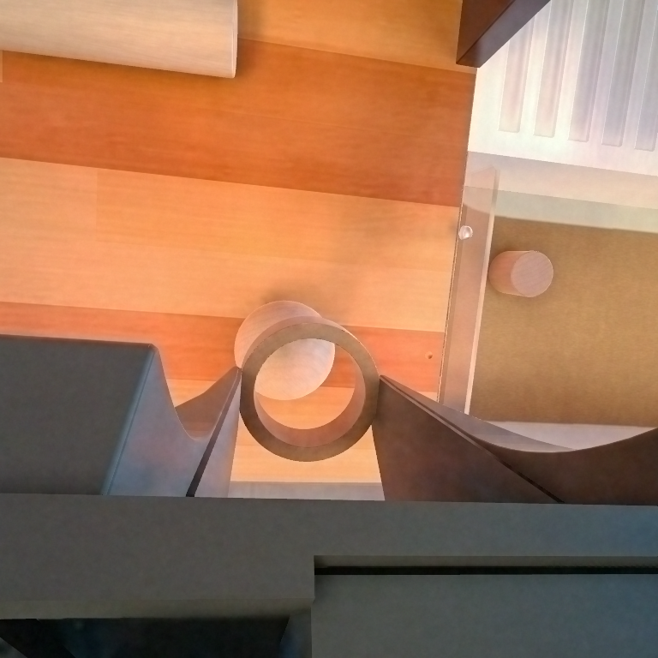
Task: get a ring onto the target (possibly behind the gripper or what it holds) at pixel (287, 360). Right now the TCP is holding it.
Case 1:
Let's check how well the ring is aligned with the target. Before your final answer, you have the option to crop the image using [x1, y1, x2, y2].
[210, 240, 420, 450]
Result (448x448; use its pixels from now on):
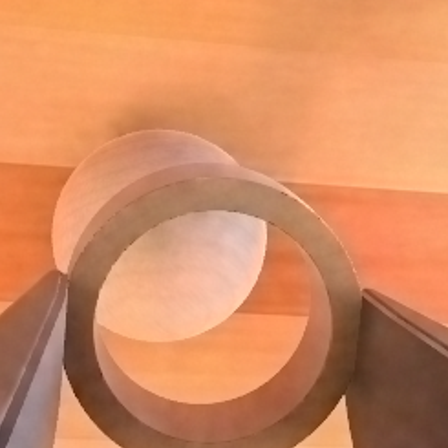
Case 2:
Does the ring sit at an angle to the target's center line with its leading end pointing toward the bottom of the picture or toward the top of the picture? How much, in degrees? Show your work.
Leading end at (204, 299)
10 mm back along its center line: (210, 317)
If it were straight, that would be at (211, 317)
The difference has a component of 0.2 px toward the bottom of the picture
At about 7.0 px/mm, that's 0.2 / 7.0 = 0.0 mm
Its back end leans asin(0.0 / 10) = 0° that way
Answer: 0°
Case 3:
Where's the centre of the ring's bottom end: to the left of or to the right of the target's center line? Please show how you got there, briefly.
Leading end at (204, 299), target at (166, 256)
Gap along the axis ≈ 29.6 mm
Pushed straight on, it lands at (187, 258)
Its miss has a component of 21.4 px right
Scale that way ≈ 5.73 px/mm
Offset = 21.4 / 5.73 = 3.7 mm
Answer: right
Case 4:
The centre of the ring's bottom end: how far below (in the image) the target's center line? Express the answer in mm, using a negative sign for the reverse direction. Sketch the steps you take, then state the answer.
Leading end at (204, 299), target at (166, 256)
Gap along the axis ≈ 29.6 mm
Pushed straight on, it lands at (187, 258)
Its miss has a component of 2.2 px toward the bottom of the picture
Scale that way ≈ 5.62 px/mm
Offset = 2.2 / 5.62 = 0.4 mm
Answer: 0.4
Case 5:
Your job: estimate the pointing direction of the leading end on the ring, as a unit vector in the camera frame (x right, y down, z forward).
[-0.13, -0.15, 0.98]
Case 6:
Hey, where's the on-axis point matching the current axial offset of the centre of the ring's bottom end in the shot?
(179, 298)
